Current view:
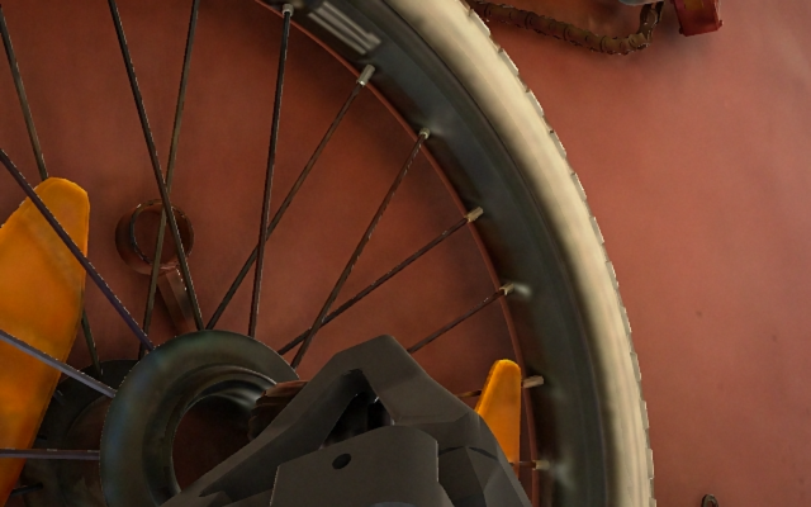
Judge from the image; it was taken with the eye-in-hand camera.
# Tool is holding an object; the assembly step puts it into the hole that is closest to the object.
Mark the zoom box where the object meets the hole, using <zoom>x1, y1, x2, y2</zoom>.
<zoom>90, 157, 440, 507</zoom>
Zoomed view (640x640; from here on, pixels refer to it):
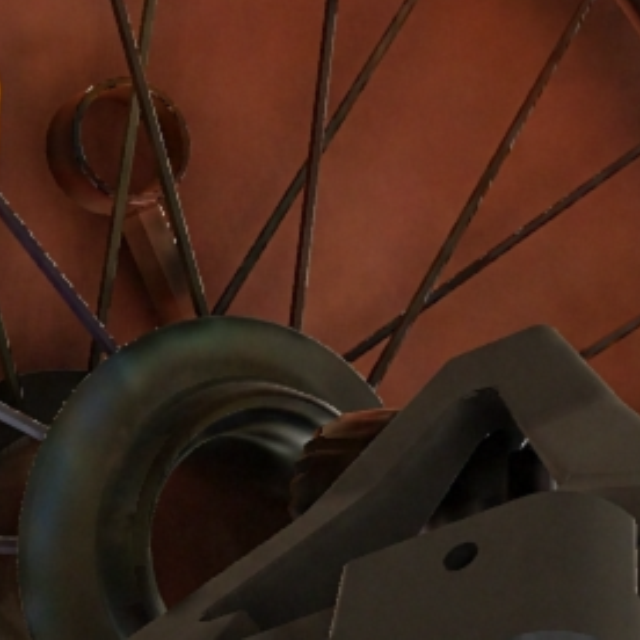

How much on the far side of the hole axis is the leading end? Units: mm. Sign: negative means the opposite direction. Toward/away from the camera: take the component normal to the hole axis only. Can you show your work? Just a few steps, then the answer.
Leading end at [344, 509], hole at [276, 538]
Gap along the axis ≈ 4.8 mm
Pushed straight in, it lands at [323, 511]
Its miss has a component of 49.4 px away from the camera
Scale that way ≈ 6.77 px/mm
Offset = 49.4 / 6.77 = 7.3 mm
=> 7.3

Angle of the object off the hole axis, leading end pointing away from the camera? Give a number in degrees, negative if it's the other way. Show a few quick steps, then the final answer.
Leading end at [344, 509]
30 mm back along its center line: [538, 486]
If it were straight, that would be at [489, 491]
The difference has a component of 55.1 px away from the camera
At about 6.72 px/mm, that's 55.1 / 6.72 = 8.2 mm
Its back end leans asin(8.2 / 30) = 16° that way, so its leading end points toward the camera
=> -16

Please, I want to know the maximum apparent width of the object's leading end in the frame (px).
183 px

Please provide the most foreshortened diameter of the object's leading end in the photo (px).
119 px

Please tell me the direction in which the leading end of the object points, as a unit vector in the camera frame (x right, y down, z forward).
[-0.83, 0.19, 0.52]

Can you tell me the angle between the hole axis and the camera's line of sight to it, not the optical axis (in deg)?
31°
